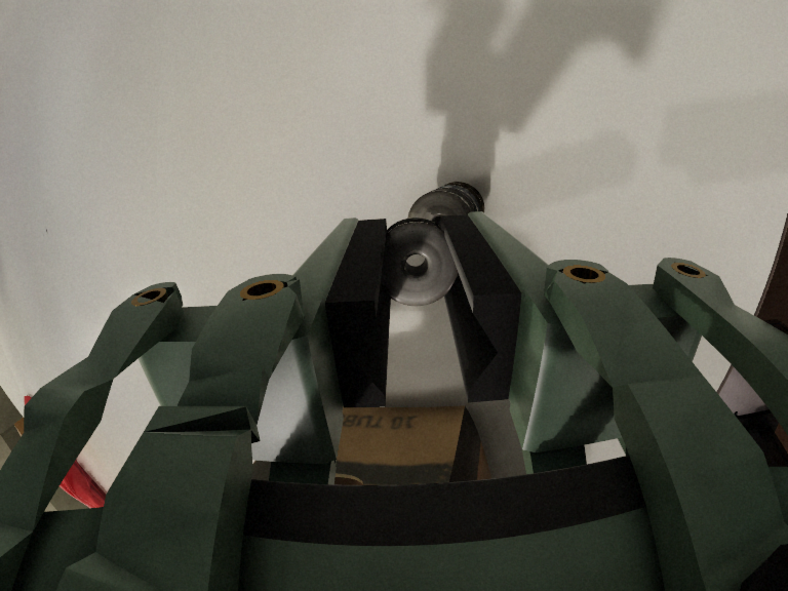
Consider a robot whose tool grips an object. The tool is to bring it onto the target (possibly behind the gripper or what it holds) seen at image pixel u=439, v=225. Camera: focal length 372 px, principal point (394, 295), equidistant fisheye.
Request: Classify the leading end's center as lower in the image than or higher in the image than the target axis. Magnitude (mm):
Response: Lower, 6 mm

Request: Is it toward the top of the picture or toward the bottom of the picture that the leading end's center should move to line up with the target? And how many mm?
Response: Up, 6 mm

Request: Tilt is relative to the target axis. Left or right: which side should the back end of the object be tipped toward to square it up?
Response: Left

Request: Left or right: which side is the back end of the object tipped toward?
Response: Right

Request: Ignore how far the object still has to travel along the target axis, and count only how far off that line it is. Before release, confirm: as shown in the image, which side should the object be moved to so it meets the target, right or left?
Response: Right

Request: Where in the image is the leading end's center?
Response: (415, 256)

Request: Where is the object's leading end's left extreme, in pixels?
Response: (376, 255)

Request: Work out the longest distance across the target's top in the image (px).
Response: 68 px

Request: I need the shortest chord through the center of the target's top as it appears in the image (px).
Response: 65 px

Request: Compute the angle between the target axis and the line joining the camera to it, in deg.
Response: 15.1°

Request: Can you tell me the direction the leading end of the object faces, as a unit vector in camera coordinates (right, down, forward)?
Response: [0.03, -0.31, 0.95]

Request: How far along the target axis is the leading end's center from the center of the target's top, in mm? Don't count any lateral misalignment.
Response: 18 mm

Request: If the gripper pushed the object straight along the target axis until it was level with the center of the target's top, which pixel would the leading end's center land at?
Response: (428, 241)

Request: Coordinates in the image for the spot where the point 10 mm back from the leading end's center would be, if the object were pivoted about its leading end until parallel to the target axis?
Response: (405, 266)
